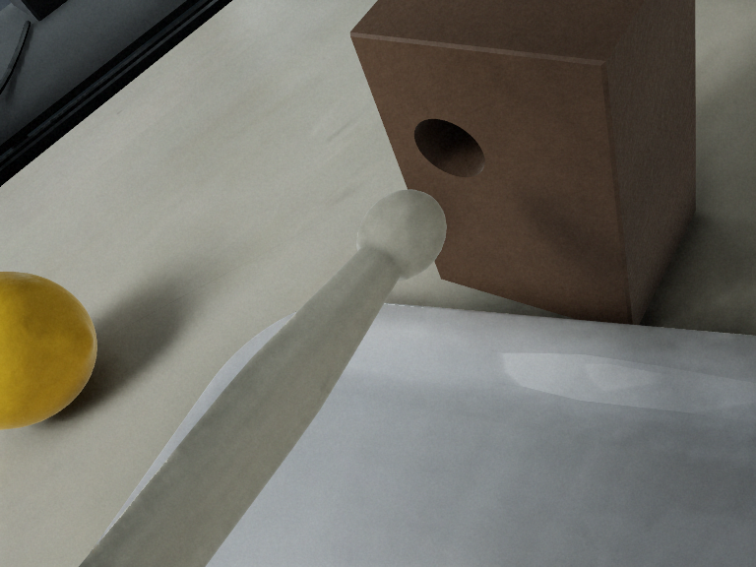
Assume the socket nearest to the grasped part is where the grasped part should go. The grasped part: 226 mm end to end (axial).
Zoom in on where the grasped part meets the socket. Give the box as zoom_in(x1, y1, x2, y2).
zoom_in(220, 40, 650, 470)
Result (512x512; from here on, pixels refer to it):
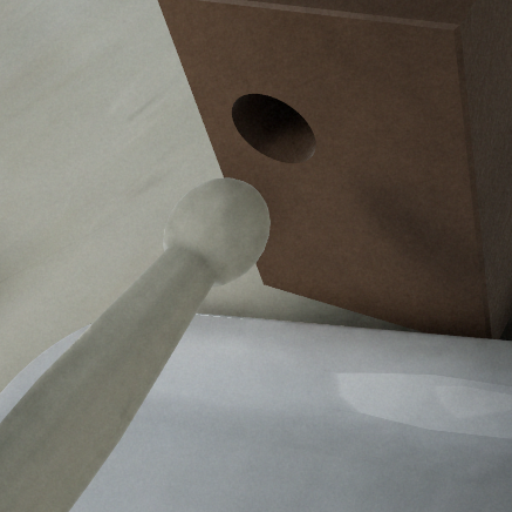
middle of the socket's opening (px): [273, 129]
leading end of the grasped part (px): [248, 191]
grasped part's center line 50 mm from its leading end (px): [55, 439]
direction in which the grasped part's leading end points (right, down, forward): [0.54, -0.71, 0.46]
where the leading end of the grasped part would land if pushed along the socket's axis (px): [293, 127]
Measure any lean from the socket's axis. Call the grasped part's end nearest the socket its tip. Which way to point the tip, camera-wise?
Toward the camera.
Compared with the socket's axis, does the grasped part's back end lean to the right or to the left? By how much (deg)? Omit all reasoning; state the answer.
left, 2.4°
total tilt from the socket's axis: 3.2°
